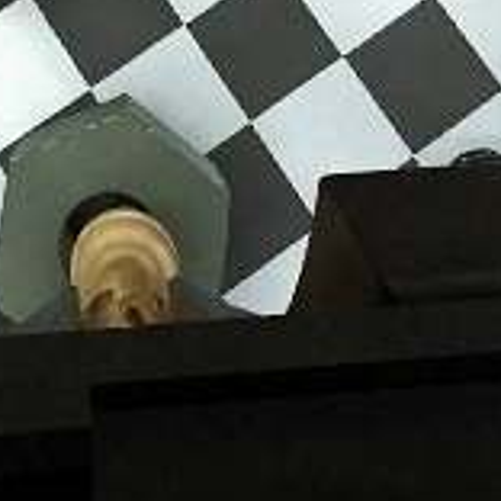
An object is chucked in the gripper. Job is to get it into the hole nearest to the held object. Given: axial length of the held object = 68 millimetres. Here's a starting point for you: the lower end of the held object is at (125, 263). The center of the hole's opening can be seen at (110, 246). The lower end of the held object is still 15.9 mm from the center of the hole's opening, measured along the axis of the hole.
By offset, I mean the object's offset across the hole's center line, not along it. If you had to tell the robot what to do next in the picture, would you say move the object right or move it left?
I'd say move it left.

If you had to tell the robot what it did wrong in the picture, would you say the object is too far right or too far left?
I'd say it's too far right.

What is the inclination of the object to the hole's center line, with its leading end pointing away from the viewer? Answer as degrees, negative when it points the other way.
0

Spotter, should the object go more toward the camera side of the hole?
No

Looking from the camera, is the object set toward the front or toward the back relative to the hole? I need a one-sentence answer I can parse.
It is set toward the front.
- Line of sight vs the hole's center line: 20°
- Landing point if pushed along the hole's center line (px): (124, 241)
